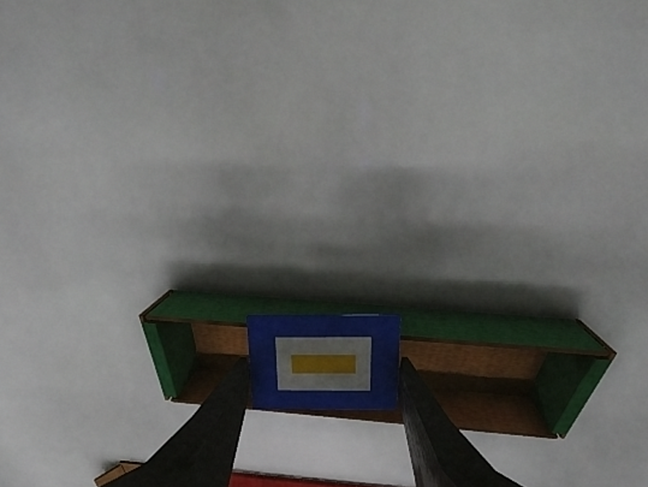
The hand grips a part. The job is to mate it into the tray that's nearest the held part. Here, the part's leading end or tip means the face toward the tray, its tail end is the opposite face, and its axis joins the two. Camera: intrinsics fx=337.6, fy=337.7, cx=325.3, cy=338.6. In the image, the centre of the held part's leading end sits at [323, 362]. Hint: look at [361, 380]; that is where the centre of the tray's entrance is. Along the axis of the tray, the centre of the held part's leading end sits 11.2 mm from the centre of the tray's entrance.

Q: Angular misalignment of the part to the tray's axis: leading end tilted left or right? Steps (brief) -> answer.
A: Leading end at [323, 362]
10 mm back along its center line: [322, 369]
If it were straight, that would be at [321, 375]
The difference has a component of 0.9 px right
At about 2.22 px/mm, that's 0.9 / 2.22 = 0.4 mm
Its tail end leans asin(0.4 / 10) = 2° that way, so its leading end points left
Answer: left
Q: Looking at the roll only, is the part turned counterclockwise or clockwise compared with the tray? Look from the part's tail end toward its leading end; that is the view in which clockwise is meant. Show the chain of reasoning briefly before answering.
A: Across its leading end, its midline runs from [251, 362] to [397, 362]
Matched to the tray, that would run from [250, 357] to [397, 367]
So it's rolled about 4° counterclockwise
Answer: counterclockwise
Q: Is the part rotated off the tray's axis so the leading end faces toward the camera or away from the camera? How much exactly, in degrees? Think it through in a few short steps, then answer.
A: Leading end at [323, 362]
10 mm back along its center line: [322, 369]
If it were straight, that would be at [321, 375]
The difference has a component of 5.8 px toward the camera
At about 1.73 px/mm, that's 5.8 / 1.73 = 3.4 mm
Its tail end leans asin(3.4 / 10) = 20° that way, so its leading end points away from the camera
Answer: away, 20°
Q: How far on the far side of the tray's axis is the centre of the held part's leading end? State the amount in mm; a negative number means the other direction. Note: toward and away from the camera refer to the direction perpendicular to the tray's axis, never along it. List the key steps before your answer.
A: Leading end at [323, 362], tray at [361, 380]
Gap along the axis ≈ 11.2 mm
Pushed straight in, it lands at [326, 349]
Its miss has a component of 27.9 px toward the camera
Scale that way ≈ 1.54 px/mm
Offset = 27.9 / 1.54 = 18.1 mm
Answer: -18.1
